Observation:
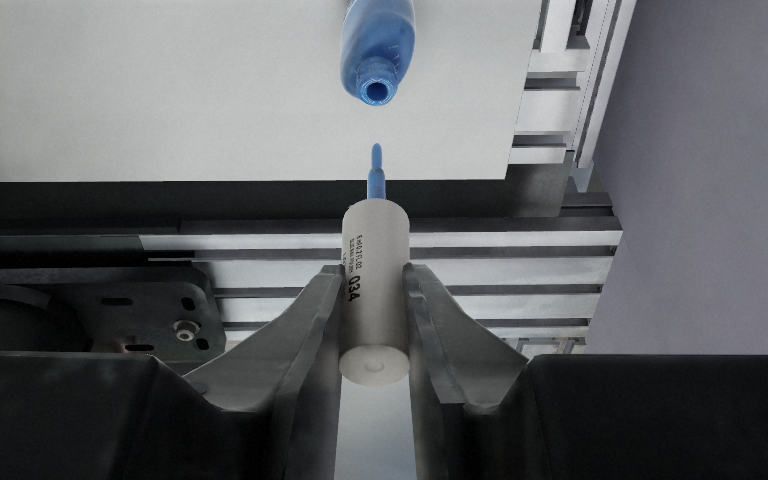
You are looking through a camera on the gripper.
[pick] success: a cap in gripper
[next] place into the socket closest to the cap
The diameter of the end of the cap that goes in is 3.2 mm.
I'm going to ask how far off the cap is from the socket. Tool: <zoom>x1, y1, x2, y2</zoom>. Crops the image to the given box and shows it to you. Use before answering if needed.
<zoom>280, 30, 450, 200</zoom>
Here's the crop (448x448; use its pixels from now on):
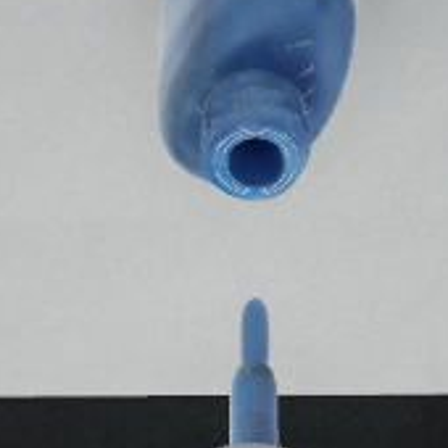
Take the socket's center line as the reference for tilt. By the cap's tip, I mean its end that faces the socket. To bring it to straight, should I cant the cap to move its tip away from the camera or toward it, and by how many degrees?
Tip toward the camera, 2°
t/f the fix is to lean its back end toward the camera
false
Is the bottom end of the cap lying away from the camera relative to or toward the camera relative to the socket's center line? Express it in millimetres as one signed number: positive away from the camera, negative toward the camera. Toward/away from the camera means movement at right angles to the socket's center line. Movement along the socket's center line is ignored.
5.9
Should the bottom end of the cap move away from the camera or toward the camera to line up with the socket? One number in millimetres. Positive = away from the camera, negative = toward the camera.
-5.9
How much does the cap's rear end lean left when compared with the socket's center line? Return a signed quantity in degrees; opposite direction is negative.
0
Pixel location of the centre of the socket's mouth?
[255, 163]
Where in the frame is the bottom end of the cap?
[255, 302]
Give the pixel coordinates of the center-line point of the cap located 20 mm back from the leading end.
[253, 416]
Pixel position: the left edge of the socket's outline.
[228, 163]
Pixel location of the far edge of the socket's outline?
[255, 186]
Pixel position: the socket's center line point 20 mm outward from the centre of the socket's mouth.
[256, 266]
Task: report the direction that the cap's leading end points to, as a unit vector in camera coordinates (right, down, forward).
[0.00, -0.68, 0.73]
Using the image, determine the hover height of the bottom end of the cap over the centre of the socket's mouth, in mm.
18.5 mm
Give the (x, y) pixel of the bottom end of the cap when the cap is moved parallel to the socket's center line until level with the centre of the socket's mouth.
[254, 206]
